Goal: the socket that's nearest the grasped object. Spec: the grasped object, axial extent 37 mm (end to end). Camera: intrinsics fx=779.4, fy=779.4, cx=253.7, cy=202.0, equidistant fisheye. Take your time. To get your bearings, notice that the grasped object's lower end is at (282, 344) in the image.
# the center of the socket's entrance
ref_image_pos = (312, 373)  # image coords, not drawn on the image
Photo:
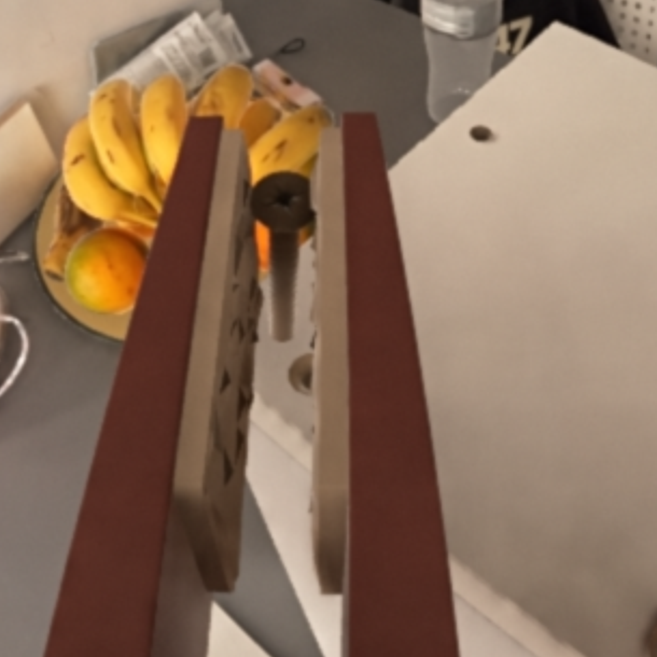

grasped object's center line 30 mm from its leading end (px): (284, 233)
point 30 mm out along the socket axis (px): (291, 256)
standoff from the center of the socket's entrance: 13 mm
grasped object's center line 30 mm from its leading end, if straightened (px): (250, 202)
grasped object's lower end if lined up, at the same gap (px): (304, 328)
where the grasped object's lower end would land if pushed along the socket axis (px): (291, 388)
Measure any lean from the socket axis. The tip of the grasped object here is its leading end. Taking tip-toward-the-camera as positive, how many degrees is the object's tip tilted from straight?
-9 degrees
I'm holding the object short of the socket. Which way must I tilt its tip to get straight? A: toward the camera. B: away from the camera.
A
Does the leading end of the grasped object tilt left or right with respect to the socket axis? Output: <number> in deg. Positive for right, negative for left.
-6
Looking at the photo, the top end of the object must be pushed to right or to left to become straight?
left
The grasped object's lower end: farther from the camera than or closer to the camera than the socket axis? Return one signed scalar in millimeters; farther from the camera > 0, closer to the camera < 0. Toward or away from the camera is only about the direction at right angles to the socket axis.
-2
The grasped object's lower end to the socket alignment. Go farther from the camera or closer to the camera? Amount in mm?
farther, 2 mm
